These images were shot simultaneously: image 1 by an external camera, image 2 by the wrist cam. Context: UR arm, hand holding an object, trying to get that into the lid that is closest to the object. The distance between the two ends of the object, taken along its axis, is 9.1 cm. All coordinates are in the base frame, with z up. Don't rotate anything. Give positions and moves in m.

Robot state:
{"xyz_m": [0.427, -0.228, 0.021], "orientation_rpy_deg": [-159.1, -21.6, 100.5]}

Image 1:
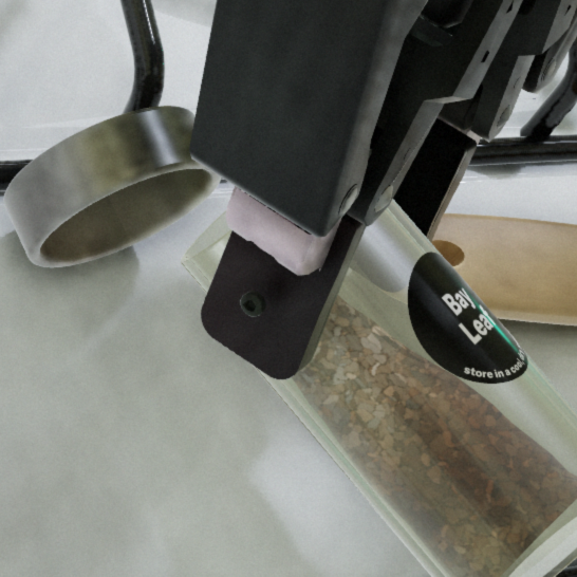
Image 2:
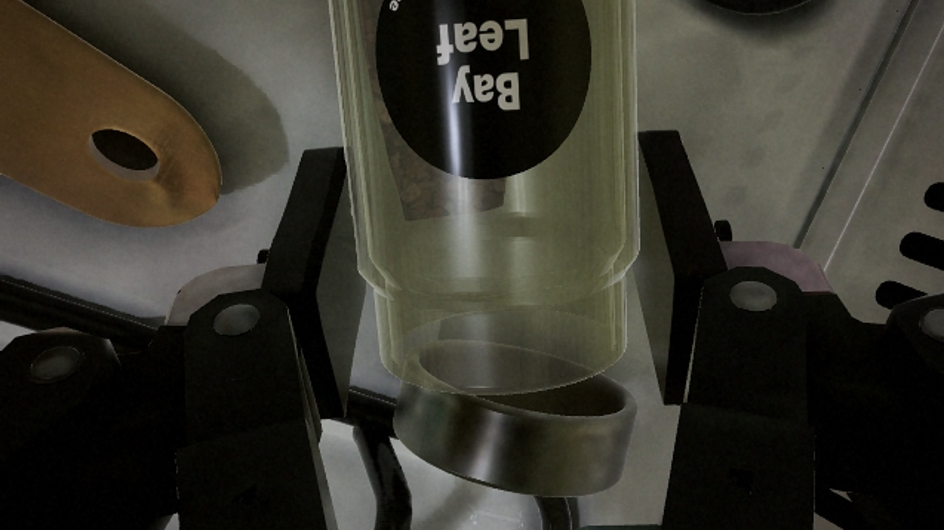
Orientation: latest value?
[-159.1, -21.6, 100.5]
